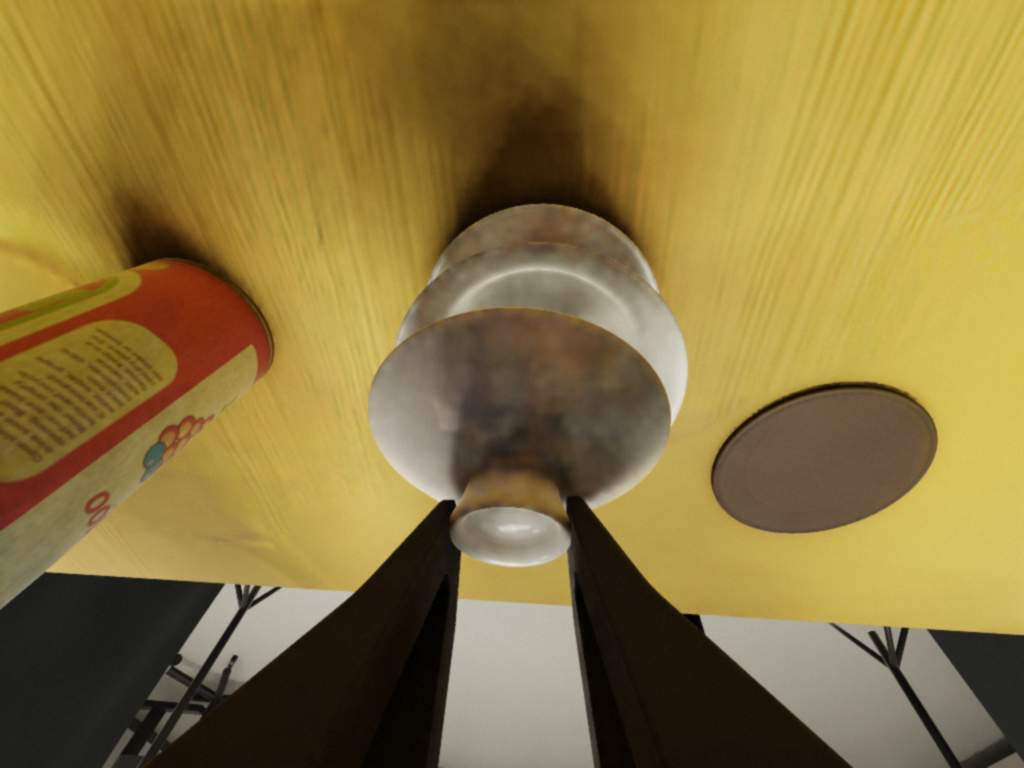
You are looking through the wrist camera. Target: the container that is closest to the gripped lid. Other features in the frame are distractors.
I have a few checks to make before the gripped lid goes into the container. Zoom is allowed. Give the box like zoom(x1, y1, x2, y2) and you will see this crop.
zoom(160, 20, 790, 650)
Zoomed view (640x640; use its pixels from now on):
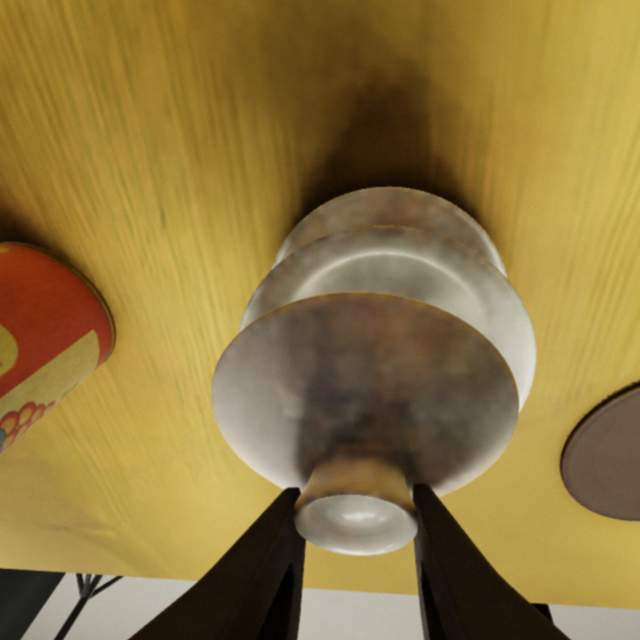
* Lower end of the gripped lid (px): (362, 419)
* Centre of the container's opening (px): (382, 377)
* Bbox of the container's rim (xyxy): [249, 238, 526, 473]
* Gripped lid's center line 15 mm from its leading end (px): (359, 469)
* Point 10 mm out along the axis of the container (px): (381, 397)
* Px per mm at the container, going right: 3.4
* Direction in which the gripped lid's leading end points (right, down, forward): [0.06, -0.66, 0.75]
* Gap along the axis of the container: 22.3 mm
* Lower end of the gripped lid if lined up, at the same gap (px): (379, 426)
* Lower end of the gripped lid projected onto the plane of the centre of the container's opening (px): (367, 371)
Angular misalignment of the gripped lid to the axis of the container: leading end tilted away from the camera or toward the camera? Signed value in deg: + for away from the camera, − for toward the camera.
-8
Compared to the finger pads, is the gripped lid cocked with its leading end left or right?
Right
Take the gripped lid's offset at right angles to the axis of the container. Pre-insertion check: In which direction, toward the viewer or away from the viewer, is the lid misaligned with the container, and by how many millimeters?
Toward the viewer, 1.6 mm
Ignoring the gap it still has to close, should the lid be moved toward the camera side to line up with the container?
No
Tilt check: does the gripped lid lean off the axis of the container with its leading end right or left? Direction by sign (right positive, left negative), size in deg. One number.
-2
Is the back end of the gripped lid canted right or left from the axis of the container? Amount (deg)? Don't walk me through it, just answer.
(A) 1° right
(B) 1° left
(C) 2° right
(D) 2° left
C
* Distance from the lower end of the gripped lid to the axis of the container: 4.8 mm
